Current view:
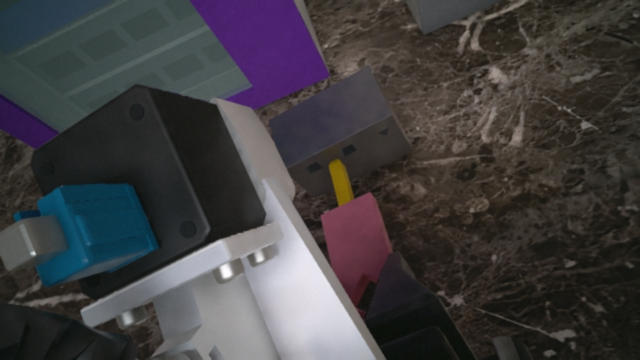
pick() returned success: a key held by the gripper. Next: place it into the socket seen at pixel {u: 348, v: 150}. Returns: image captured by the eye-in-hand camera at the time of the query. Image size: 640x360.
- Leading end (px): (335, 162)
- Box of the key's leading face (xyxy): [328, 157, 342, 167]
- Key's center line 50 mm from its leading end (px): (356, 238)
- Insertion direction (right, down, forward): [-0.26, -0.82, 0.52]
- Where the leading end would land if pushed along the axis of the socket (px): (334, 157)
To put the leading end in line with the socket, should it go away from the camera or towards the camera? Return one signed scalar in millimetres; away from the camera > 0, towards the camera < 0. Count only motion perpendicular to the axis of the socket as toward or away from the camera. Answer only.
-1.5
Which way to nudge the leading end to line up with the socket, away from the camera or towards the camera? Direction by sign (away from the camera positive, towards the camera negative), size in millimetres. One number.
-1.5
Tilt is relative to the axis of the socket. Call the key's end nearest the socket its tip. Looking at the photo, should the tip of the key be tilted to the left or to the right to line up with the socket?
To the left.
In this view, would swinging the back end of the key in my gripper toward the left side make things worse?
Yes
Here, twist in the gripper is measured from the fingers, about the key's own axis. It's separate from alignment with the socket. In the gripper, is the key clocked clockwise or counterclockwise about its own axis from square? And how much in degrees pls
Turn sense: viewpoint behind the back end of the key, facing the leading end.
Hard to tell from this view: probably between 12 degrees clockwise and 21 degrees counterclockwise. I'd look again from closer, or from another side.
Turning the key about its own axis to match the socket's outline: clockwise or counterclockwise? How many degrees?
Unclear from this view: probably between 24 degrees clockwise and 9 degrees counterclockwise. I'd look again from closer, or from another side.
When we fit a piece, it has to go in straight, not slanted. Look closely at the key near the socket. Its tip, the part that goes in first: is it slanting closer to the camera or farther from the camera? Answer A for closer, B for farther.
B
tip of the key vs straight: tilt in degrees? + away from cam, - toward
+9°
